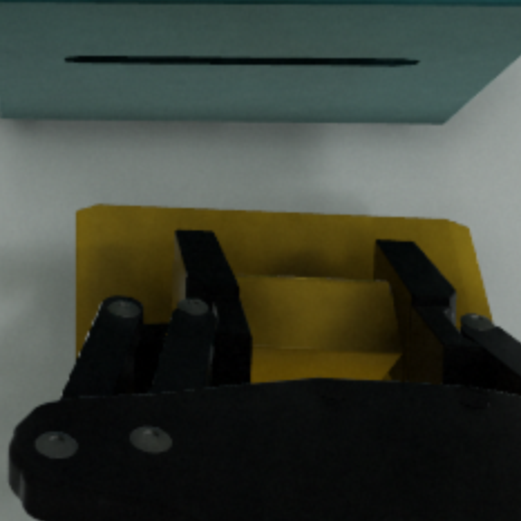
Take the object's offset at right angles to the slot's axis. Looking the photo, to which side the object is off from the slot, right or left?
Right
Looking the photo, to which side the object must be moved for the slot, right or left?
Left
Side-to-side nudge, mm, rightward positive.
-2.6 mm
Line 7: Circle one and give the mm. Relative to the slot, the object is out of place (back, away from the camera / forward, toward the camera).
Forward, toward the camera, 6.5 mm
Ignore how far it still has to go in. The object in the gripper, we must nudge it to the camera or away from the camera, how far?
Away from the camera, 6.5 mm.
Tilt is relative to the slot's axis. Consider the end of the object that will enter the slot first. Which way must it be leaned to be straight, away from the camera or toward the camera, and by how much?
Toward the camera, 12°
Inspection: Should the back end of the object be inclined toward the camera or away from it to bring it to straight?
The back end should be inclined 12° away from the camera.
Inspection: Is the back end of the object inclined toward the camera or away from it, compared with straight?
The back end is inclined 12° toward the camera.
